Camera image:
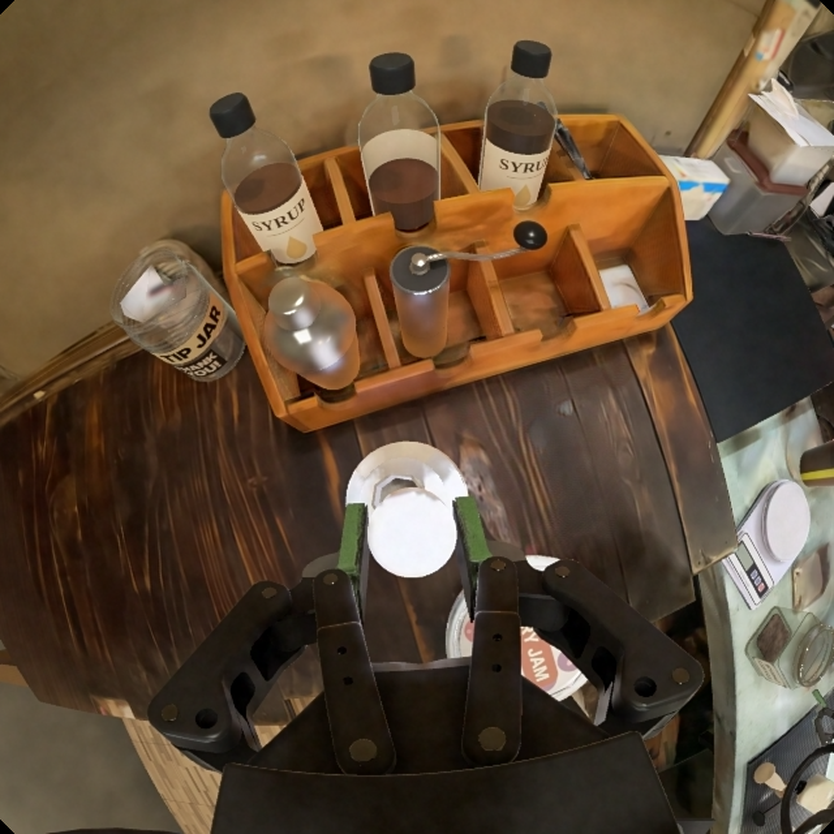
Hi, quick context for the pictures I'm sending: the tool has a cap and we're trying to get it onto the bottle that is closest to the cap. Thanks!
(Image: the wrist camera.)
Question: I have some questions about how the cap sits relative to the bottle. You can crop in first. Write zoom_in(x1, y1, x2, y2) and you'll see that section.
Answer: zoom_in(310, 420, 500, 610)
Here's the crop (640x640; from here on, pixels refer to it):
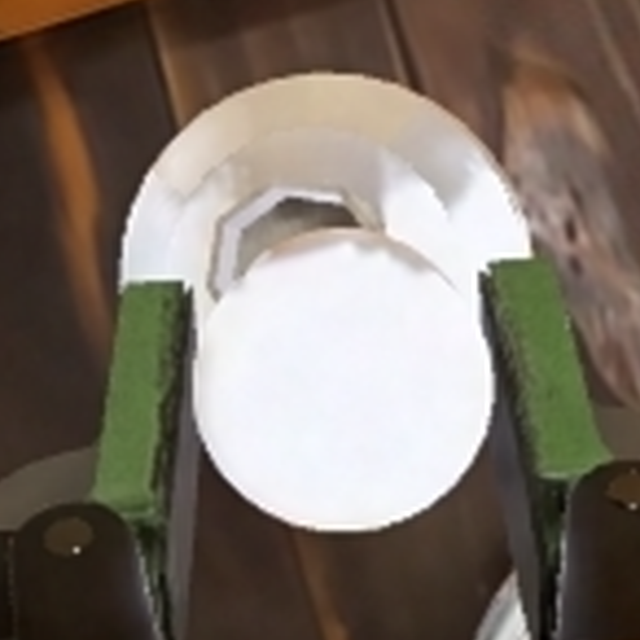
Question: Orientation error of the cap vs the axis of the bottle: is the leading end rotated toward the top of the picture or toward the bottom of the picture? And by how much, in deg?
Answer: 7° up
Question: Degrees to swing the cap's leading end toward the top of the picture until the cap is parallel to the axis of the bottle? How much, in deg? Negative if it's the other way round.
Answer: -7
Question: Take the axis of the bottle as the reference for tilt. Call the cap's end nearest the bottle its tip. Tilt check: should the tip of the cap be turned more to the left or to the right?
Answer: right
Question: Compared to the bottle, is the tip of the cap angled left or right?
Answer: Left.
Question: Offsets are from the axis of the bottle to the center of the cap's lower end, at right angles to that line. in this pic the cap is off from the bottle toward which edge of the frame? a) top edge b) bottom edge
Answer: b
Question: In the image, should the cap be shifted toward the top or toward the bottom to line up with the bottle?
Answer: Toward the top
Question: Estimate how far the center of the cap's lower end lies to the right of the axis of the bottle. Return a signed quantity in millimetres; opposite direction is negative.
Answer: 8.9
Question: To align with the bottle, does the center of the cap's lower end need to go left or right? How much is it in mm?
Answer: 8.9 mm left
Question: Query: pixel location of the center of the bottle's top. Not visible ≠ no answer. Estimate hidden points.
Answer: (295, 267)
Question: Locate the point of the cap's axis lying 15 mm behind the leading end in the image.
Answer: (342, 382)
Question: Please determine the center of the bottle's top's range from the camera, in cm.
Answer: 19.9 cm
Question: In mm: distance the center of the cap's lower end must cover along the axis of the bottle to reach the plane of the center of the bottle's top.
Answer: Unclear when looking along the axis: about 25 to 46 mm. A look from the side would help.
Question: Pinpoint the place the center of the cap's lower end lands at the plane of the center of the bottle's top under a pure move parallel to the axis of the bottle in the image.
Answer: (355, 351)
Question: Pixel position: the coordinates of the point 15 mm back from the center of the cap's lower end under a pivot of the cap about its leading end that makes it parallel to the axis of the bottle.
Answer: (335, 365)
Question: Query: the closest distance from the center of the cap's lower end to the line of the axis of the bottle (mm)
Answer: 15.2
